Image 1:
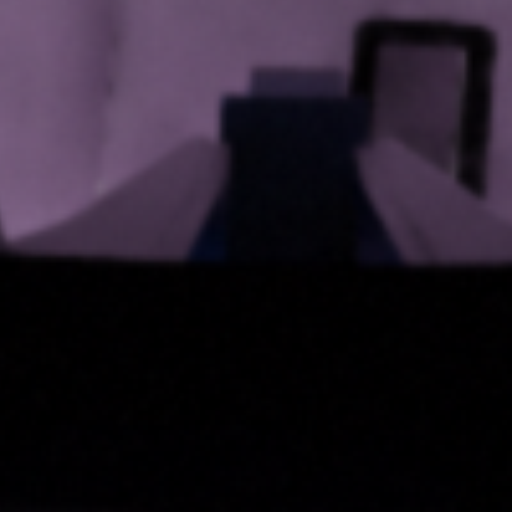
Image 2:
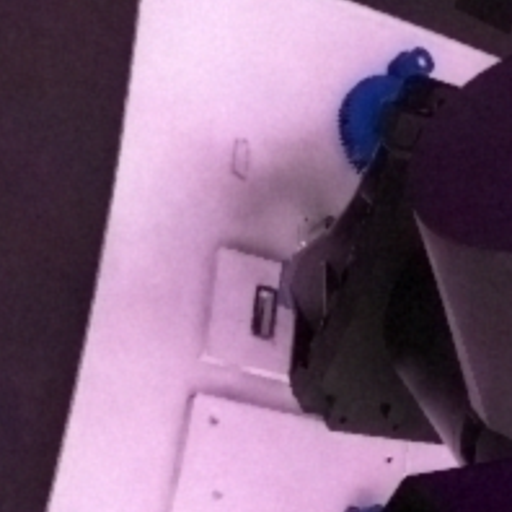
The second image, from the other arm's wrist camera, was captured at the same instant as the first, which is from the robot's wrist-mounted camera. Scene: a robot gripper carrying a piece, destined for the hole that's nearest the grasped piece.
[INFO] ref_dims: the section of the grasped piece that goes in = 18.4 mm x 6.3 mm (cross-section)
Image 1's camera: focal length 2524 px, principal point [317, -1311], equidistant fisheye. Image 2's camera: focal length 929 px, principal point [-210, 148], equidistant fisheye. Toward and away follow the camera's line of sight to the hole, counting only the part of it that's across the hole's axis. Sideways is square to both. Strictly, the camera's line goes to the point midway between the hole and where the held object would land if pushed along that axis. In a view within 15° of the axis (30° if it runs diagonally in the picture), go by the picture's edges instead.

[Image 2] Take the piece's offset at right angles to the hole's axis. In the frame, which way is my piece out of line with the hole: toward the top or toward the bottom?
top

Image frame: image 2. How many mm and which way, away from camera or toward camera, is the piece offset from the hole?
7.1 mm toward the camera.

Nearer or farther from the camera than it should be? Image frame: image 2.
nearer

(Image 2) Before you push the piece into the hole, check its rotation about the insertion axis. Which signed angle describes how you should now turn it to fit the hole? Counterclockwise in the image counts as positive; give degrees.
-4°
